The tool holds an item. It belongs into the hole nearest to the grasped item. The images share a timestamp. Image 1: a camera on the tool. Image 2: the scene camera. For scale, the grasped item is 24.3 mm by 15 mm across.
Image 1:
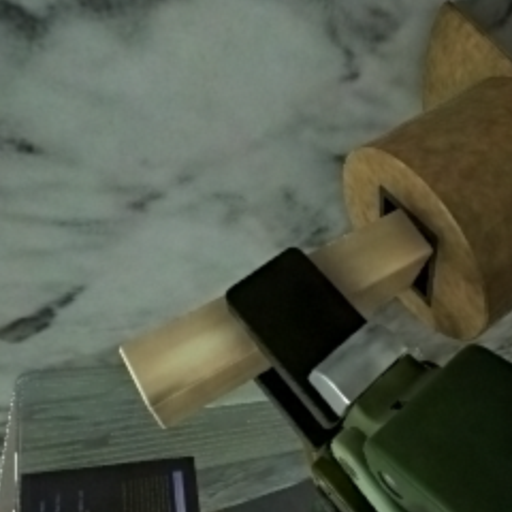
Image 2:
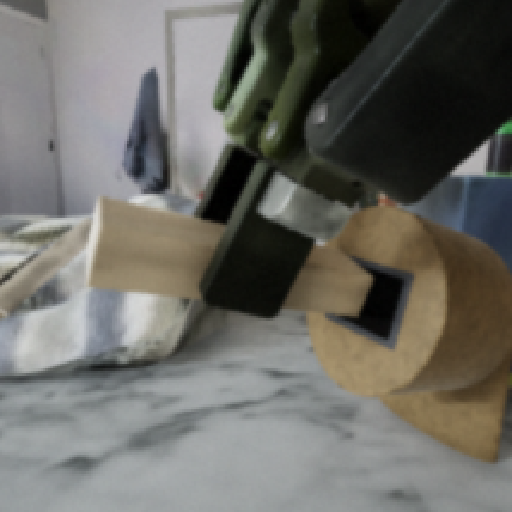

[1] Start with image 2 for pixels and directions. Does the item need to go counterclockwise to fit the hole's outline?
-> Yes
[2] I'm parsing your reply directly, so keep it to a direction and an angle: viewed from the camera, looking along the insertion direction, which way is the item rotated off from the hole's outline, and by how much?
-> clockwise 13°
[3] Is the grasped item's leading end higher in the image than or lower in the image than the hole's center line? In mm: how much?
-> 5 mm higher
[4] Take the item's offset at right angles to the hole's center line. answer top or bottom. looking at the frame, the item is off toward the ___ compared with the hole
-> top
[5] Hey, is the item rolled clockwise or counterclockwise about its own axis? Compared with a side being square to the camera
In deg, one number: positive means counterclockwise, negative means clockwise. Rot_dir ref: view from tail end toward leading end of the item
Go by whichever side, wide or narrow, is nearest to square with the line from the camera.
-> -20
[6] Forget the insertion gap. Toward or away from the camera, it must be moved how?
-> Toward the camera
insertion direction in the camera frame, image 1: [0.81, -0.51, 0.30]
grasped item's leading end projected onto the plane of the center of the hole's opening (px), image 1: (414,244)
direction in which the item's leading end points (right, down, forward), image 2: [0.79, 0.16, 0.59]
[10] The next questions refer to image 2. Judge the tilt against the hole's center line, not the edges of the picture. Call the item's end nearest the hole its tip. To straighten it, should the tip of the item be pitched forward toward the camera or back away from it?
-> The tip should be pitched back away from the camera.
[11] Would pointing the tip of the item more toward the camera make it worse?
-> Yes
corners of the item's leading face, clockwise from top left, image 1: (401,206), (434,249), (409,289), (381,250)
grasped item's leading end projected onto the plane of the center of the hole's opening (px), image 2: (355,283)
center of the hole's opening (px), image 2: (364,297)
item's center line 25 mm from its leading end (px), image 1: (332,289)
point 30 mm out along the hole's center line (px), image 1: (323,302)
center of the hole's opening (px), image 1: (405,249)
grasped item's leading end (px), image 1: (405,250)
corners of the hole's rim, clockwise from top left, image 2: (344,260), (404,279), (388,340), (330,313)
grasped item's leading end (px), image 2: (349,281)
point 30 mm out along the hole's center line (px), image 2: (294,287)
